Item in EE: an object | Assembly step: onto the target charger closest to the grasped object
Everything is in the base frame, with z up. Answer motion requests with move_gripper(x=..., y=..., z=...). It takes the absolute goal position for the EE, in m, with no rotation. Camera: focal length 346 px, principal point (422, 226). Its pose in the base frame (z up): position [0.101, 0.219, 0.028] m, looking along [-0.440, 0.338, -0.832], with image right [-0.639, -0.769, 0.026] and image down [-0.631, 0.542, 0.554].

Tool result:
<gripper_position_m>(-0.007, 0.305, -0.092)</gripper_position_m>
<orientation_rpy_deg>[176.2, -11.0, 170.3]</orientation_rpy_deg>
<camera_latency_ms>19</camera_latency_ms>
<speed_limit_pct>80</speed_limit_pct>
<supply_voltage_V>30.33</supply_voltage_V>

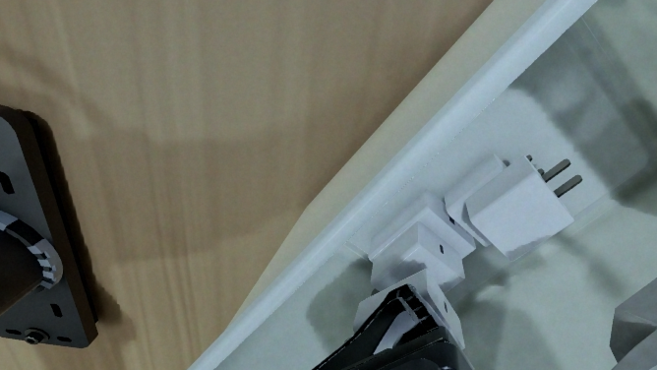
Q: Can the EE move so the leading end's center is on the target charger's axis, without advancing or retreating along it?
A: move_gripper(x=-0.009, y=0.301, z=-0.092)
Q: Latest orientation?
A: [176.2, -11.0, 170.3]
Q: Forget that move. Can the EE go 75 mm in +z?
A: move_gripper(x=-0.007, y=0.305, z=-0.017)
